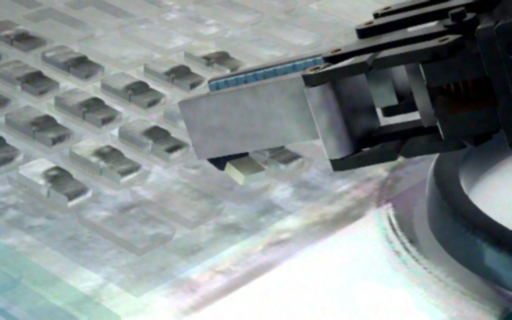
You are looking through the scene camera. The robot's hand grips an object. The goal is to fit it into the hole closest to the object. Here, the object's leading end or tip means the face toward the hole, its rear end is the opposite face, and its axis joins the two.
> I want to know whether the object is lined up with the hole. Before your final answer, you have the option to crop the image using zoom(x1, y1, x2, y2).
zoom(160, 110, 330, 280)
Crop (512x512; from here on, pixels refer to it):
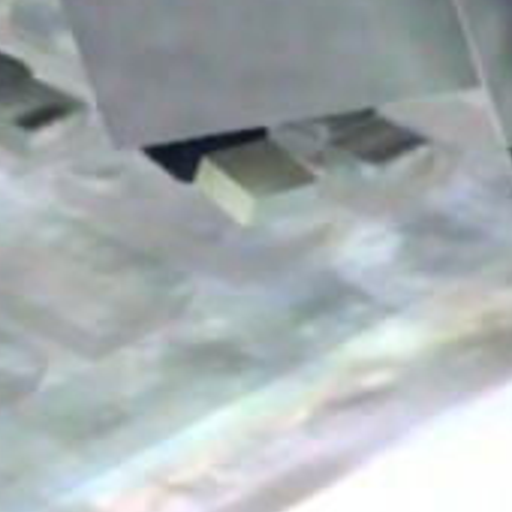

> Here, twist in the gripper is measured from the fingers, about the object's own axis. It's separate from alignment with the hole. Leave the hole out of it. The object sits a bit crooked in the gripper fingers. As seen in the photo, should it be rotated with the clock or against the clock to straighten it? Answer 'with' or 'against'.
against

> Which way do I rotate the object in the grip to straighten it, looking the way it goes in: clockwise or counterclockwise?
counterclockwise

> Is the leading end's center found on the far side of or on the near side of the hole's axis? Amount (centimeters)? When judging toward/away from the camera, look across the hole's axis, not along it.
Near side, 0.78 cm

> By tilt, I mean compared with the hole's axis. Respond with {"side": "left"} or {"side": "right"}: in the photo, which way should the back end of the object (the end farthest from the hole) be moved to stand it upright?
{"side": "left"}

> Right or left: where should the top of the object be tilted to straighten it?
left

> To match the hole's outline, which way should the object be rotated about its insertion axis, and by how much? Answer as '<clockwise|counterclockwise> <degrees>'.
counterclockwise 6

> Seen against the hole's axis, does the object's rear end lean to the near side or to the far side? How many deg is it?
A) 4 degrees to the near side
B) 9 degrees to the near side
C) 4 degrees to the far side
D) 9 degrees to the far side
A

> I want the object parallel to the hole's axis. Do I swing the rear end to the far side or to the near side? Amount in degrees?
Far side, 4 degrees

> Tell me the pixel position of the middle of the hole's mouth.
(193, 189)

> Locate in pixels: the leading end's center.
(200, 163)

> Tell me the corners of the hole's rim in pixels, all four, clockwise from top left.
(45, 165), (144, 120), (342, 214), (244, 263)

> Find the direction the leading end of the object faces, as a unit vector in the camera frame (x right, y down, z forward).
[-0.29, 0.81, 0.50]

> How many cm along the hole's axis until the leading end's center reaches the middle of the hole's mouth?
0.81 cm

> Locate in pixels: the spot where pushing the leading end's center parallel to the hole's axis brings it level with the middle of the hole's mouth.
(195, 218)
